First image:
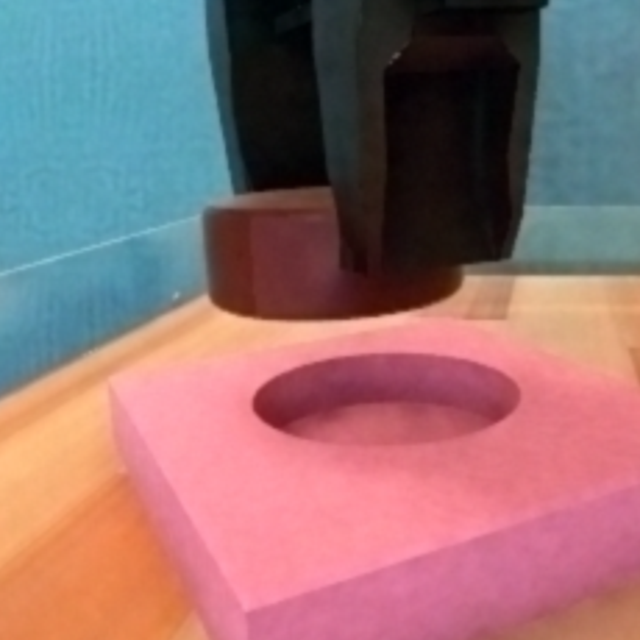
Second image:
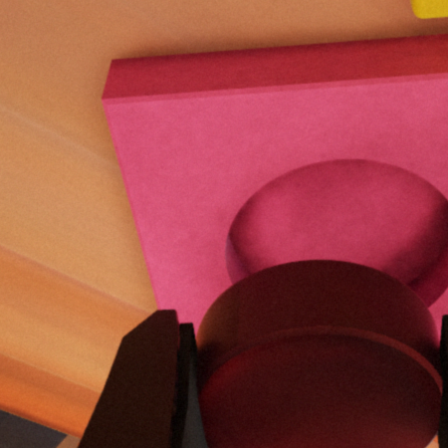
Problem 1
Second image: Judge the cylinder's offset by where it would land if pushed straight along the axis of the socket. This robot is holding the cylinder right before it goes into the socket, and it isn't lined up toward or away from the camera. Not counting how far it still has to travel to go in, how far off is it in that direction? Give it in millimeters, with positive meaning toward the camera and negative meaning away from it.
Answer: -5.3 mm

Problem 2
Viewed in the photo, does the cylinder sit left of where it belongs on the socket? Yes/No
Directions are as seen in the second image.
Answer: Yes

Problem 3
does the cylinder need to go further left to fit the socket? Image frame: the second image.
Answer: no

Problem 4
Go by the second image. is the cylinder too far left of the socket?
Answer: yes
